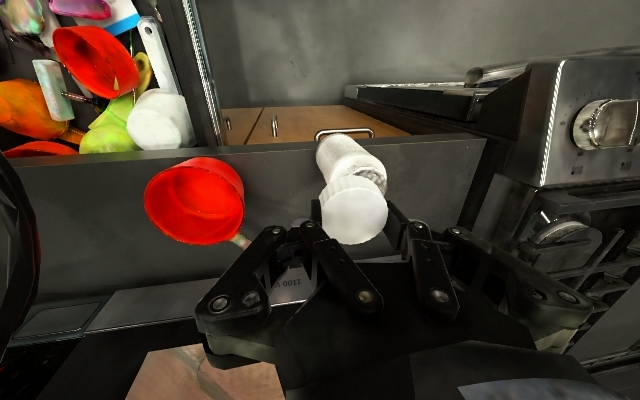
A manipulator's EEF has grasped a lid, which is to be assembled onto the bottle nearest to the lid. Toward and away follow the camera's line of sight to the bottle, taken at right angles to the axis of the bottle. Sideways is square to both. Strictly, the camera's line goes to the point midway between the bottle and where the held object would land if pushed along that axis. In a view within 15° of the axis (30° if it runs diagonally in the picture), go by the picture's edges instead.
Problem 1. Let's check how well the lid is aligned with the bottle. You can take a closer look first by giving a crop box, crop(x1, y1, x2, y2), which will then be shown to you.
crop(260, 130, 400, 270)
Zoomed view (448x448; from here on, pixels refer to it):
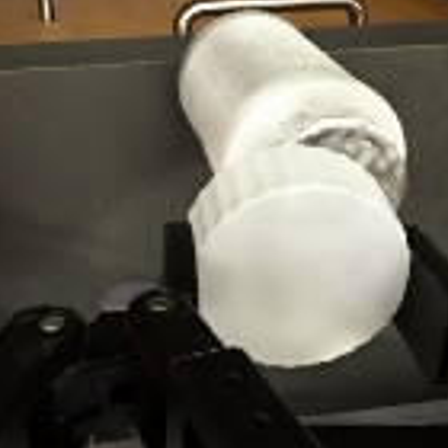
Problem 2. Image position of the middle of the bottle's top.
[332, 193]
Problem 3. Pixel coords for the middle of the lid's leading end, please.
[286, 239]
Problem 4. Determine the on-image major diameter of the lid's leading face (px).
210 px
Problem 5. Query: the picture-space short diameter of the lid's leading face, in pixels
173 px
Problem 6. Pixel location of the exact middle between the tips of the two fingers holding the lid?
[286, 253]
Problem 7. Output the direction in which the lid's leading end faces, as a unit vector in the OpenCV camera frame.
[-0.05, -0.51, 0.86]
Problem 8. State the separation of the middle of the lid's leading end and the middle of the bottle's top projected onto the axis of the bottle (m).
0.0118 m
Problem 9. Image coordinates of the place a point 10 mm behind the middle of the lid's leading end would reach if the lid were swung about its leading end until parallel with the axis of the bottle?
[298, 260]
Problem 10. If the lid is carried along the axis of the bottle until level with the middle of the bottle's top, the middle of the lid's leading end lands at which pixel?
[273, 216]
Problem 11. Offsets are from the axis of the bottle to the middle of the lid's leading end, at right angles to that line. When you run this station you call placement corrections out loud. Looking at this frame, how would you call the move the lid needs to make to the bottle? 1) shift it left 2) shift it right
2
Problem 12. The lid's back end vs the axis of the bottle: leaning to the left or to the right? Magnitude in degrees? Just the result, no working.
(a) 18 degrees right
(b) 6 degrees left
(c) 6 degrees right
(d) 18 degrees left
b
